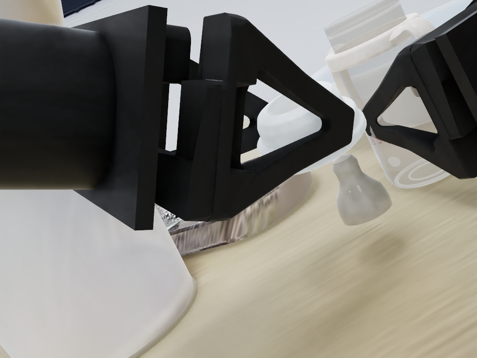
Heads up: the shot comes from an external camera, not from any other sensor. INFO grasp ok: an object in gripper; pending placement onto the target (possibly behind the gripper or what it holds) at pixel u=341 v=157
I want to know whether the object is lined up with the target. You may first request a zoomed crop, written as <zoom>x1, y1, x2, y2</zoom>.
<zoom>240, 50, 380, 190</zoom>
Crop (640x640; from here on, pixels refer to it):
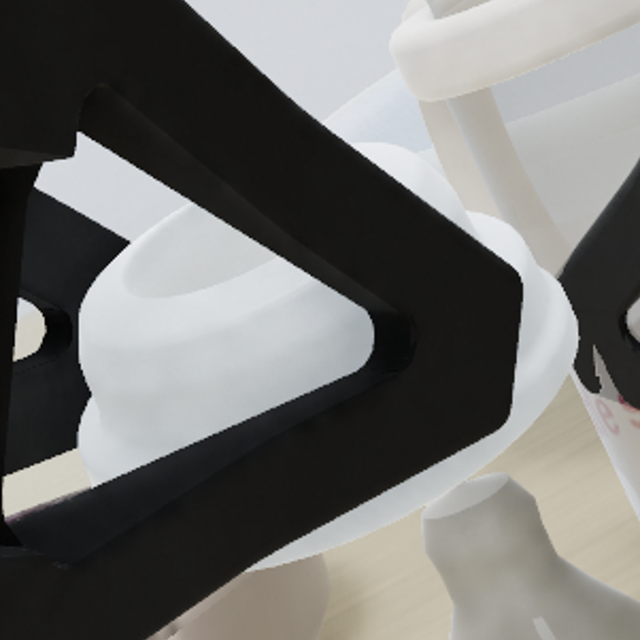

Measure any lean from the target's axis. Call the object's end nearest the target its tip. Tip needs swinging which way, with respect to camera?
Toward the camera.

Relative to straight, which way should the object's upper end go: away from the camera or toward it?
Its upper end should go away from the camera.

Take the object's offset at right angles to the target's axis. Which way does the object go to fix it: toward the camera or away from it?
Toward the camera, 1 mm.

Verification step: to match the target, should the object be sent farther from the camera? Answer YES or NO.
NO
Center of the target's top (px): (462, 489)
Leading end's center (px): (335, 425)
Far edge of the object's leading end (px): (296, 336)
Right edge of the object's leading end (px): (572, 312)
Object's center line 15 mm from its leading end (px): (275, 301)
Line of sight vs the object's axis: 65°
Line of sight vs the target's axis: 75°
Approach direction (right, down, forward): [0.46, 0.86, 0.21]
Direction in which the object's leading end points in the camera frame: [0.45, 0.79, 0.41]
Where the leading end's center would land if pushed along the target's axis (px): (383, 523)
